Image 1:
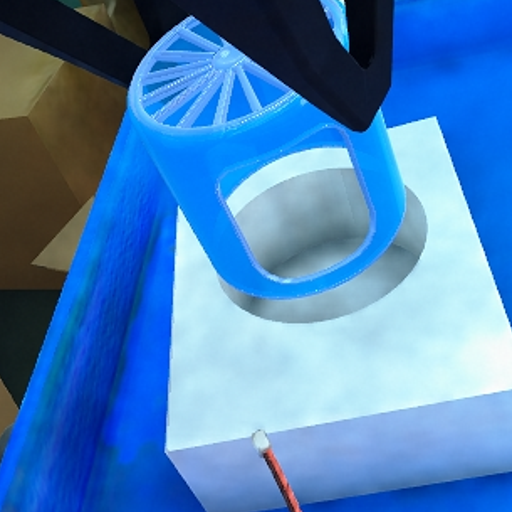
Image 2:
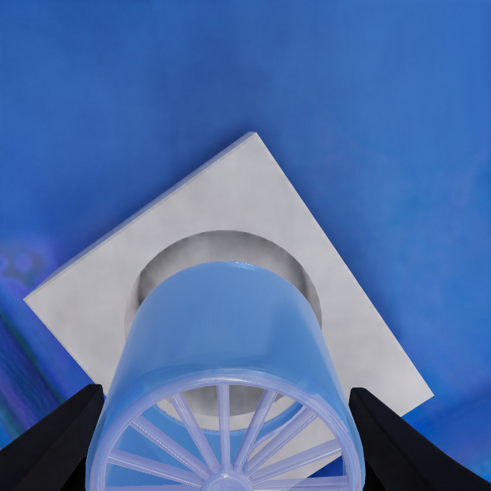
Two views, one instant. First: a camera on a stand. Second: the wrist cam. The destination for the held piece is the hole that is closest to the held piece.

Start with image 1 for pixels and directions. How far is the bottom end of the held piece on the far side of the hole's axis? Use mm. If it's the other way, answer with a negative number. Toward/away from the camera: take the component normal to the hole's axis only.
-2.4
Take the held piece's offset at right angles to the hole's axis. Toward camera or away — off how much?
2.4 mm toward the camera.
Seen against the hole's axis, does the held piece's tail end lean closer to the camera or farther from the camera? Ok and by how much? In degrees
Closer, 3°
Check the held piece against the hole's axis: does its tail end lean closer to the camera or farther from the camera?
Closer
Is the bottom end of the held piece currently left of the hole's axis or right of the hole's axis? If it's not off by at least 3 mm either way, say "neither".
neither
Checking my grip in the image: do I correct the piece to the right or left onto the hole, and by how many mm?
Right, 1.9 mm
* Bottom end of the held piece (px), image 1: [302, 216]
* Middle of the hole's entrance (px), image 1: [317, 239]
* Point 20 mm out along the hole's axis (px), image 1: [300, 186]
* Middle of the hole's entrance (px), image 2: [224, 327]
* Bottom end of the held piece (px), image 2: [225, 352]
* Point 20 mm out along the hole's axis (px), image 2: [225, 354]
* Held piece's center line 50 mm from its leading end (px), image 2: [226, 476]
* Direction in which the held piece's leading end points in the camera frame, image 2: [-0.04, -0.30, 0.95]
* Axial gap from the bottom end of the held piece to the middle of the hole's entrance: 11.9 mm
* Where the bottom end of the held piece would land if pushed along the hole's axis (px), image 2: [224, 336]
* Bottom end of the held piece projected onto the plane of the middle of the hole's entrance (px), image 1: [312, 246]
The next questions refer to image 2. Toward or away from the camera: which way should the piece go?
Toward the camera
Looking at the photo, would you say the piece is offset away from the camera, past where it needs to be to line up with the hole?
Yes
